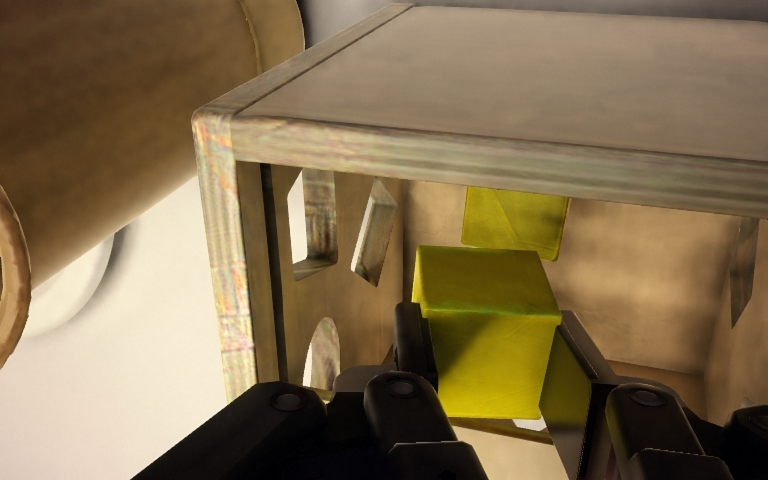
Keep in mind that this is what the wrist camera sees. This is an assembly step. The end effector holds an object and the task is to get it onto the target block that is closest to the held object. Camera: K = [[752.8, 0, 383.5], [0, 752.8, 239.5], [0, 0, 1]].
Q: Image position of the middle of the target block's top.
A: (514, 211)
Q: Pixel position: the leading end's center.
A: (470, 297)
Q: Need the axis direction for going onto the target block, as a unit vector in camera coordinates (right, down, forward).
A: [0.30, -0.43, 0.85]
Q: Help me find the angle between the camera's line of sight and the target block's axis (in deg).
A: 25°
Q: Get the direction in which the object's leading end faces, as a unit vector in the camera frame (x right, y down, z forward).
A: [-0.01, -0.48, 0.88]
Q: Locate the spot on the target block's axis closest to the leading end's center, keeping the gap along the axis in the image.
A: (488, 274)
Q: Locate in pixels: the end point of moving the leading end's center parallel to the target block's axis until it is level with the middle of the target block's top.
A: (498, 231)
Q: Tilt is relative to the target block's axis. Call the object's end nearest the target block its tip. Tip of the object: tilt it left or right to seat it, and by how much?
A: Right by 18°
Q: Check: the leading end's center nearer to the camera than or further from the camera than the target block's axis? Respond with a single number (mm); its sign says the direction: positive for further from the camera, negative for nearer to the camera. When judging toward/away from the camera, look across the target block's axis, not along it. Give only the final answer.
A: 8
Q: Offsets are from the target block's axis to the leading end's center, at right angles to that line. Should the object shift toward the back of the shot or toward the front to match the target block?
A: Toward the front
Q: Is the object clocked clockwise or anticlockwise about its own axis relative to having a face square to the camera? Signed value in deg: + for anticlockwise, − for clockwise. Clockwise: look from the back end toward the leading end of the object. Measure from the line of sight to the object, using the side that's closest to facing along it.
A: -16
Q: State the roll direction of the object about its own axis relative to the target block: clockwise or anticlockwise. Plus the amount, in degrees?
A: Clockwise, 1°
